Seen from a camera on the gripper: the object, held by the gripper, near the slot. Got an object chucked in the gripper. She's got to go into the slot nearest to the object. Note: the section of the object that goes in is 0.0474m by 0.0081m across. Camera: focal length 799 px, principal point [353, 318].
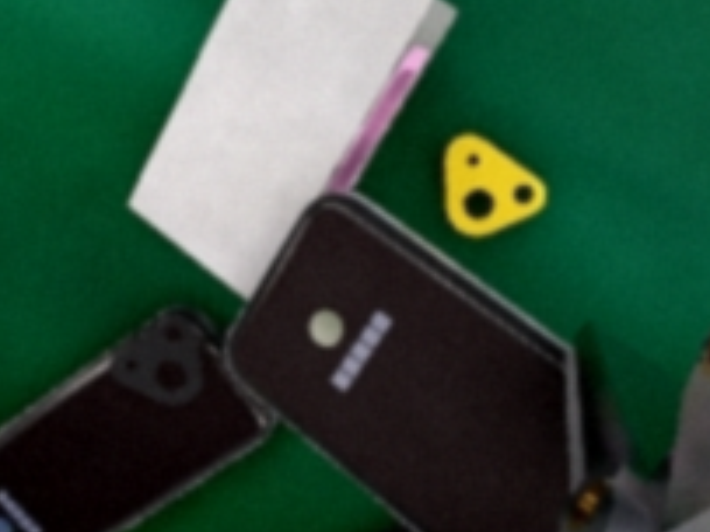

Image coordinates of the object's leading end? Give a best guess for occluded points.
[269, 271]
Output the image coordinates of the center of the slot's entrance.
[348, 171]
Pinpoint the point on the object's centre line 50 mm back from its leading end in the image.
[460, 420]
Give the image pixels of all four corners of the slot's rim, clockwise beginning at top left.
[401, 66], [416, 72], [303, 261], [284, 265]
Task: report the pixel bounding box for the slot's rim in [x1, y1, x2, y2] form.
[284, 66, 416, 265]
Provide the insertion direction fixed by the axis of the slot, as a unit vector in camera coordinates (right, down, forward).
[-0.77, -0.60, 0.22]
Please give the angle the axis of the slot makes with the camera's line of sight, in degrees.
71°
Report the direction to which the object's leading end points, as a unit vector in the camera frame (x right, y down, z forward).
[-0.77, -0.59, 0.24]
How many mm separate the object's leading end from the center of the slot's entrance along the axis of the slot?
1.2 mm
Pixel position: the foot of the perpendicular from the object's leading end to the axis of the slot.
[352, 174]
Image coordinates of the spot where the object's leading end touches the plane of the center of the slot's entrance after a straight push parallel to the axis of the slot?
[265, 267]
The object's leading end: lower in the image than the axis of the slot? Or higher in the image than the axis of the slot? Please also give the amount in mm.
lower, 26.9 mm
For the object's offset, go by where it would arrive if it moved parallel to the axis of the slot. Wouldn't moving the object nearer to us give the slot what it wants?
No
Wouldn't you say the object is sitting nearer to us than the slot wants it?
Yes
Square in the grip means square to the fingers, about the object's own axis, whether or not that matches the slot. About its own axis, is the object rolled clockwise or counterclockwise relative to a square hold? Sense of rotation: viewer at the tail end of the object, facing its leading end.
clockwise
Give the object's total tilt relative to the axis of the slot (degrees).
1°
